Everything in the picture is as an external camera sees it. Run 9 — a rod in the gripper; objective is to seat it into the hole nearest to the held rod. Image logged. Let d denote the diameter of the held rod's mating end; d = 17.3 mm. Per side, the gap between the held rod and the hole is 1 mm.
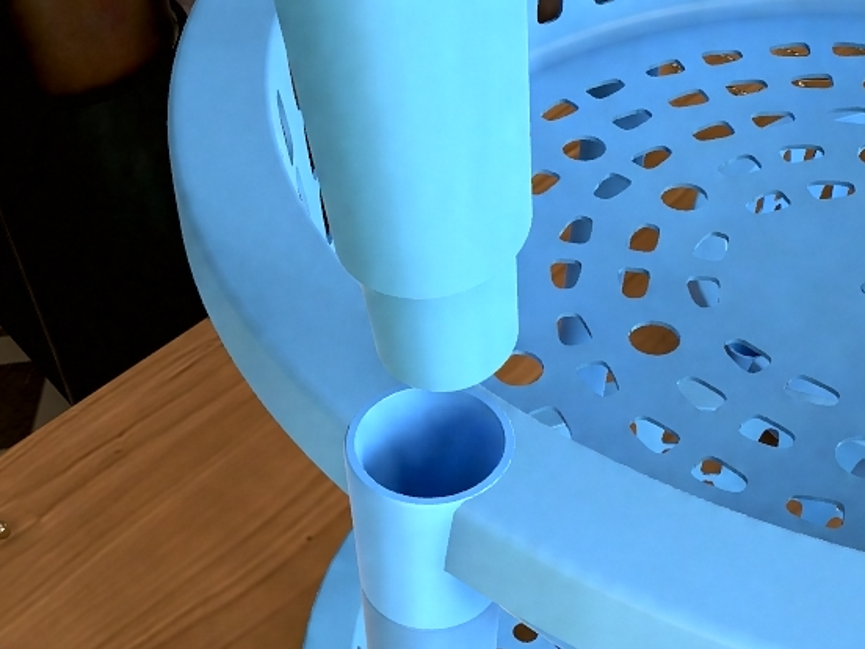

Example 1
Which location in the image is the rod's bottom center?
(446, 337)
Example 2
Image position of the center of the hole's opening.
(429, 440)
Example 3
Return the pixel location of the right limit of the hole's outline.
(503, 439)
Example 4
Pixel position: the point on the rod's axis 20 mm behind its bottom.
(429, 211)
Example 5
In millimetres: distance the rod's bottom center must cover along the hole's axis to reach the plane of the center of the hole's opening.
16 mm
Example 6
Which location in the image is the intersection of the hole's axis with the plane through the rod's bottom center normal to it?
(428, 347)
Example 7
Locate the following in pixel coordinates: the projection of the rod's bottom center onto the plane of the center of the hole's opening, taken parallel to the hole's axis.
(445, 430)
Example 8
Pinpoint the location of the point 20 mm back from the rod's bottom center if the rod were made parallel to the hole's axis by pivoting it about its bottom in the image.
(447, 193)
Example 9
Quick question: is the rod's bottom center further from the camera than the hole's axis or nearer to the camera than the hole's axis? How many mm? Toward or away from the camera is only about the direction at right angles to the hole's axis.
Further, 2 mm
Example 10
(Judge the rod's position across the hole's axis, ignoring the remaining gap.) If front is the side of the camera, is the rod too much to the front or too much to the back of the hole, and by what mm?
Too much to the back, 2 mm.
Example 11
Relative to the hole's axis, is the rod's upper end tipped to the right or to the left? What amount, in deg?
Left, 6°
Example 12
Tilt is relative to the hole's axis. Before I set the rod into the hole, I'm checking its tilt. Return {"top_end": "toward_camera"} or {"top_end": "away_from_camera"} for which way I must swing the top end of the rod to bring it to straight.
{"top_end": "away_from_camera"}
